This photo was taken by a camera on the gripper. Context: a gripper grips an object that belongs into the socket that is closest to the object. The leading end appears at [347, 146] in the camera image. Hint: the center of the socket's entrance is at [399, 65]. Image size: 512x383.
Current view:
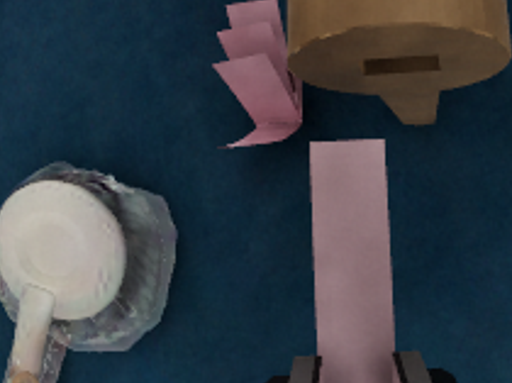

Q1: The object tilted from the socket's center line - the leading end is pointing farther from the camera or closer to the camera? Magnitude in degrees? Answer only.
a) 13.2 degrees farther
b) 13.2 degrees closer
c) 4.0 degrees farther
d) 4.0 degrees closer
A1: c
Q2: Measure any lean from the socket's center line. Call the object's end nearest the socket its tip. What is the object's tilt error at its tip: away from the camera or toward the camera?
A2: The tip is off by 4.0° away from the camera.
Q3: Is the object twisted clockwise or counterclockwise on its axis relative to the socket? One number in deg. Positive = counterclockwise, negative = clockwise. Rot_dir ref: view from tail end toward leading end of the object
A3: -9.7
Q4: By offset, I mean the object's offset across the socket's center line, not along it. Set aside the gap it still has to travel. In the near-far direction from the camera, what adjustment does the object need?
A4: Move it farther from the camera.
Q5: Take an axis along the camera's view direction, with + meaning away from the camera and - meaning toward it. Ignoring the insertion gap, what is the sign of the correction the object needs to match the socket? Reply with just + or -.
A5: +
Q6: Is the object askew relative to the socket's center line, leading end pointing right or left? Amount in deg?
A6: 1.1 degrees left
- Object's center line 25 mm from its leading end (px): [351, 241]
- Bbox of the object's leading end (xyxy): [309, 139, 384, 152]
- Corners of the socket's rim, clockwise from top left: [356, 60], [438, 54], [440, 70], [364, 75]
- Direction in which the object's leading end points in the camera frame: [-0.05, -0.98, 0.19]
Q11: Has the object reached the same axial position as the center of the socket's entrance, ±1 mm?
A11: No
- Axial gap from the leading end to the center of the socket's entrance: 24.5 mm
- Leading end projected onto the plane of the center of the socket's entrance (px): [345, 56]
